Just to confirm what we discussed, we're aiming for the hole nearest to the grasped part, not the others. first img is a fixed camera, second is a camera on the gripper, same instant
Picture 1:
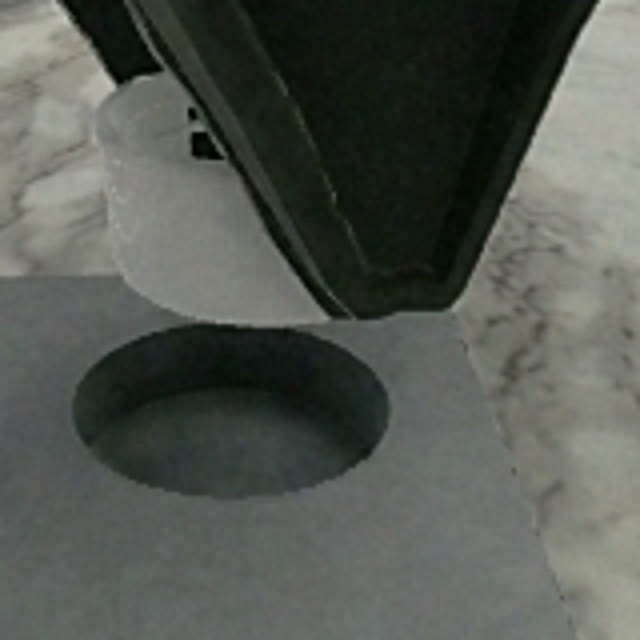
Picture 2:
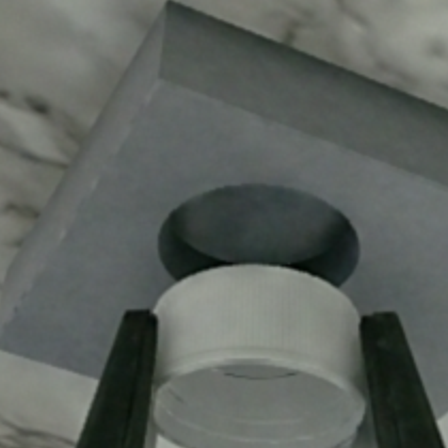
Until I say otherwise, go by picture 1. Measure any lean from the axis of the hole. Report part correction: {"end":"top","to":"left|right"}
{"end":"top","to":"right"}

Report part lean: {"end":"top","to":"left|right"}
{"end":"top","to":"left"}

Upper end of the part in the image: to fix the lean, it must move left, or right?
right

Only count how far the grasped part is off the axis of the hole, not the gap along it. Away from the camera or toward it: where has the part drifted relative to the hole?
Away from it

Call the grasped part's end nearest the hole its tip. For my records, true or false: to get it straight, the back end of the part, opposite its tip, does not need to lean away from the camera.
False

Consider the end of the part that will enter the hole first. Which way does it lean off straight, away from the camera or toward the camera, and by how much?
Away from the camera, 2.2°

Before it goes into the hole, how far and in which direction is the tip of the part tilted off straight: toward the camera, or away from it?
2.2° away from the camera

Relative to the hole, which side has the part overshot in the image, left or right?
Right

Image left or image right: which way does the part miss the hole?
Image right
